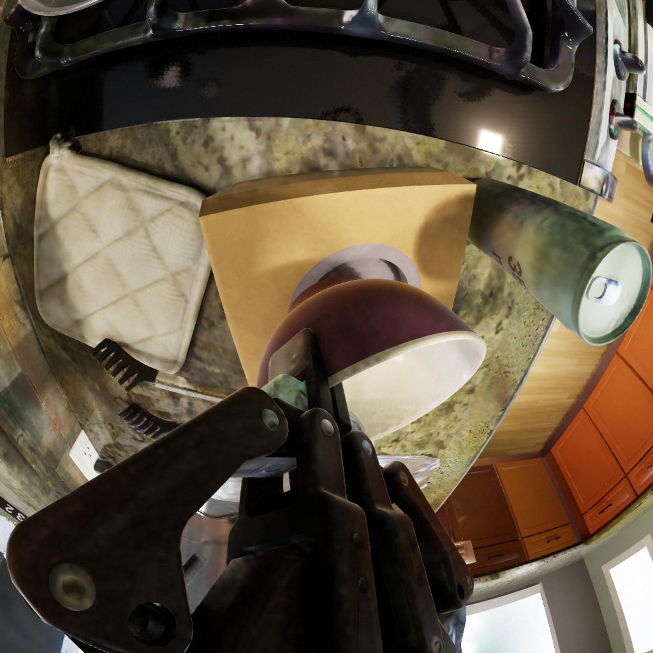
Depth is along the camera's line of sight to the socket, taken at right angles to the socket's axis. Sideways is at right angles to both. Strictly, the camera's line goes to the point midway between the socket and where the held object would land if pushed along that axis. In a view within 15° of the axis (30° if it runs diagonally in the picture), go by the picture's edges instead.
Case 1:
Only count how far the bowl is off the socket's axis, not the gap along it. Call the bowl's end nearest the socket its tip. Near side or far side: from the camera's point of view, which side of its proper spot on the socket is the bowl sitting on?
Near side

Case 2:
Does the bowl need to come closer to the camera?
No.

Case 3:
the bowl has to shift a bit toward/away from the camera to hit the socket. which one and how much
away, 17.7 mm

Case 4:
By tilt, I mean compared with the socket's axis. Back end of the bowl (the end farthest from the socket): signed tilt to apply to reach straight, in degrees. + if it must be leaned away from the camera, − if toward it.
-14°

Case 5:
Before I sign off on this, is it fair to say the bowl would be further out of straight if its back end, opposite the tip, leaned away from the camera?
Yes

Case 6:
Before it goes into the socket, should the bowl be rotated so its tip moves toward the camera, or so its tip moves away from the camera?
It should be rotated so its tip moves away from the camera.

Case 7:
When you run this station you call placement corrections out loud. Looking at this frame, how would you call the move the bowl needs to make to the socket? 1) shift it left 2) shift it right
2
